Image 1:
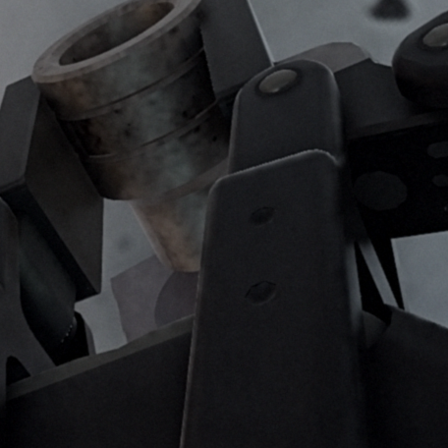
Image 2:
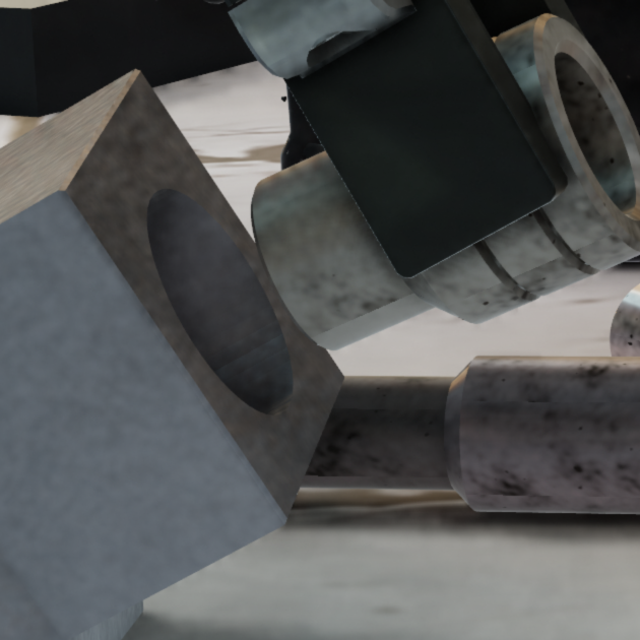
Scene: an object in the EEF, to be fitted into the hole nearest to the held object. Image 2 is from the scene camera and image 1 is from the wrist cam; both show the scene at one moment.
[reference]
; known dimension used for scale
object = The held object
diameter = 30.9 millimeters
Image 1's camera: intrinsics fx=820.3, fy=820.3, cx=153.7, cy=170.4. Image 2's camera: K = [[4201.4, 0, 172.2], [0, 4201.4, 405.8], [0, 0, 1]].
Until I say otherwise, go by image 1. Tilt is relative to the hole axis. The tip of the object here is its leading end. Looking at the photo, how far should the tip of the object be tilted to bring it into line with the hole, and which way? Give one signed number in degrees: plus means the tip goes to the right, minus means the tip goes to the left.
2°
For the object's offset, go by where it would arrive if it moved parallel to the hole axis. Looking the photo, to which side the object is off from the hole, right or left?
Right
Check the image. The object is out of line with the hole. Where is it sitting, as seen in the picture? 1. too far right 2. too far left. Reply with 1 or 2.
1
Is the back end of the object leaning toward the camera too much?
No
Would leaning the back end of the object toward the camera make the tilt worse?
No
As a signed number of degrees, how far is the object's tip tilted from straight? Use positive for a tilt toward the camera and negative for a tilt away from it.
+4°
